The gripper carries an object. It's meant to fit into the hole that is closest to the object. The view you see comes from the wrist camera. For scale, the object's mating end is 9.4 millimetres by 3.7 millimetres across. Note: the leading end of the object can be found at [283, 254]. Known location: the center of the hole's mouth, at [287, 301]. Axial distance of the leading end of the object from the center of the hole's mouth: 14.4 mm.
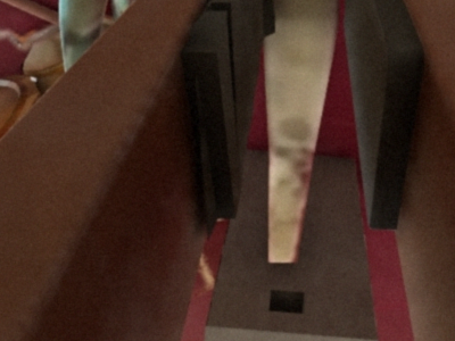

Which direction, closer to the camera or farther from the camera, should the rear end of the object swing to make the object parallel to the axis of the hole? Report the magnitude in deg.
8° farther

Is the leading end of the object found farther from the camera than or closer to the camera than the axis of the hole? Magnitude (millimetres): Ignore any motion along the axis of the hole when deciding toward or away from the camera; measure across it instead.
2.6 mm farther

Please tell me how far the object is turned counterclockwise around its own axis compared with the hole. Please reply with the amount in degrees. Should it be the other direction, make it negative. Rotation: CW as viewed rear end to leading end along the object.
2

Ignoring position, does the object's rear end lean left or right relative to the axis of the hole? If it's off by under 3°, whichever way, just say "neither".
neither
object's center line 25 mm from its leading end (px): [286, 202]
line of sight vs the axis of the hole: 29°
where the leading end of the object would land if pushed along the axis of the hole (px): [279, 289]
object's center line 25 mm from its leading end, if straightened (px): [289, 189]
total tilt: 8°
